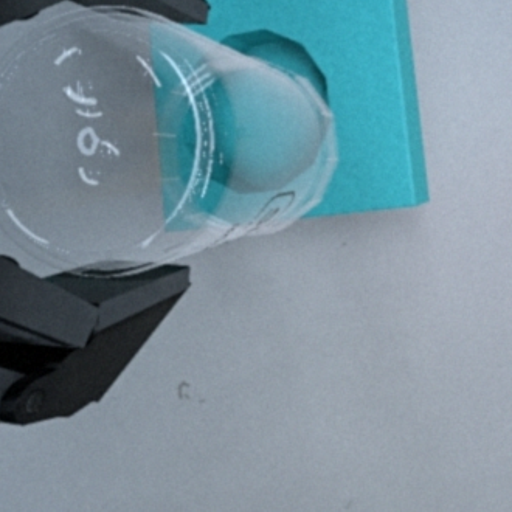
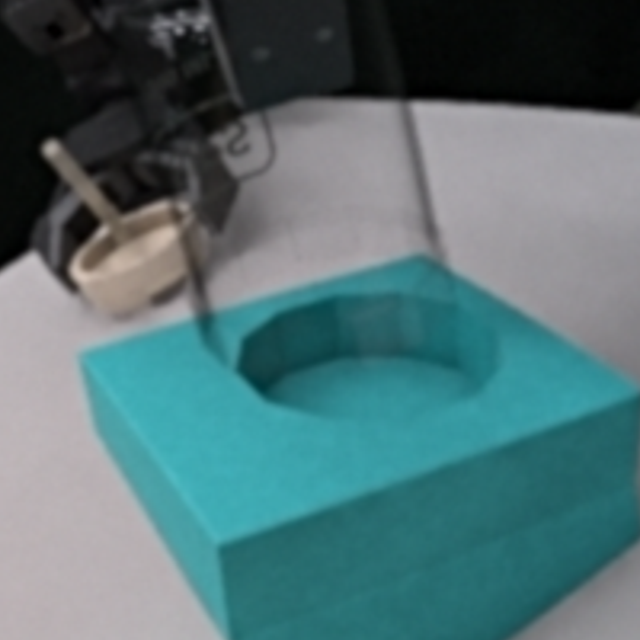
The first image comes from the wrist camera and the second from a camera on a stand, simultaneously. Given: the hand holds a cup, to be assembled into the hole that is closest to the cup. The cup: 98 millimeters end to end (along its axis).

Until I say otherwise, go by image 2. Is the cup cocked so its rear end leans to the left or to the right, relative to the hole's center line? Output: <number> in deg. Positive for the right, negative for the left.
-7
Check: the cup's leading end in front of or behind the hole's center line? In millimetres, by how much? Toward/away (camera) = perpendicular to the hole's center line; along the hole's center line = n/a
behind, 14.0 mm
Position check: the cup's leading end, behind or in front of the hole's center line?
behind
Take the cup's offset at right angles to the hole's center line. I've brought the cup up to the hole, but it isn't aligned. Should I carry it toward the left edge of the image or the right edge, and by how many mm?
The right edge, 10.9 mm
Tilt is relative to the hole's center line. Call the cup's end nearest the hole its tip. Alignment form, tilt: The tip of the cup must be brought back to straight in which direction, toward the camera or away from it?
The tip must be brought back 2° toward the camera.
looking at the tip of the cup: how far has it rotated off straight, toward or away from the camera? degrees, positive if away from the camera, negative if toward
+2°
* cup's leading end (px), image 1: (255, 147)
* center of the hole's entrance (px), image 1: (253, 111)
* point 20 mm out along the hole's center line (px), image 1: (226, 106)
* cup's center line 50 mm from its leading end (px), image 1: (194, 144)
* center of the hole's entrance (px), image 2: (369, 349)
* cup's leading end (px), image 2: (328, 310)
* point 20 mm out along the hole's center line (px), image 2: (364, 283)
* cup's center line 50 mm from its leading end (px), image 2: (286, 150)
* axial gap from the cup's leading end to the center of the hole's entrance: 5.9 mm
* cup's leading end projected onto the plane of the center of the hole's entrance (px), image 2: (330, 329)
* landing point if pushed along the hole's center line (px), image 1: (262, 147)
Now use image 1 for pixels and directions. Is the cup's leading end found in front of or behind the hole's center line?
in front
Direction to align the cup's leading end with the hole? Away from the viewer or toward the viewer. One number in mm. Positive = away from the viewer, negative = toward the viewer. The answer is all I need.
7.1
